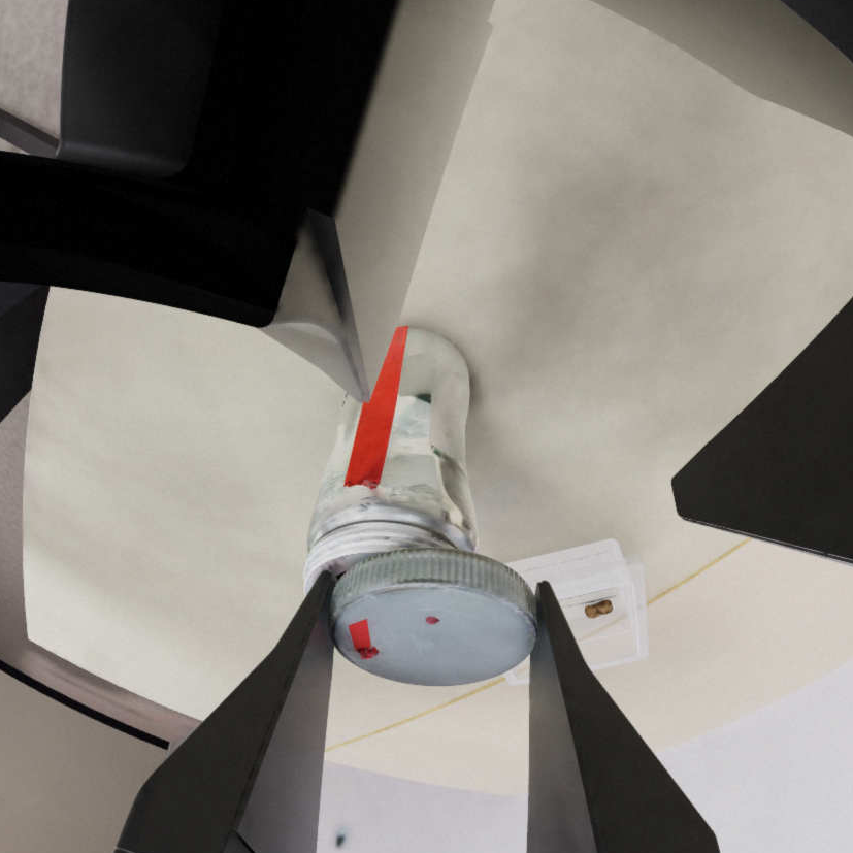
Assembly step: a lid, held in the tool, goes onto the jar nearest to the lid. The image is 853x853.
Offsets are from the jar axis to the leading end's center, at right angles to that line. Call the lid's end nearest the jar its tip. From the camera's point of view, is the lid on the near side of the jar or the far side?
The near side.
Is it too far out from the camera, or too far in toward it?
Too far in toward the camera, 3 mm.
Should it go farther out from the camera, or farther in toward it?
Farther out from the camera, 3 mm.
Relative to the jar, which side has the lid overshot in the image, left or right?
Right
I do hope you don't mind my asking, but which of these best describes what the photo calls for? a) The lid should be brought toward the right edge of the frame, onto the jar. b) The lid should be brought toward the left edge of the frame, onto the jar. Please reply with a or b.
b
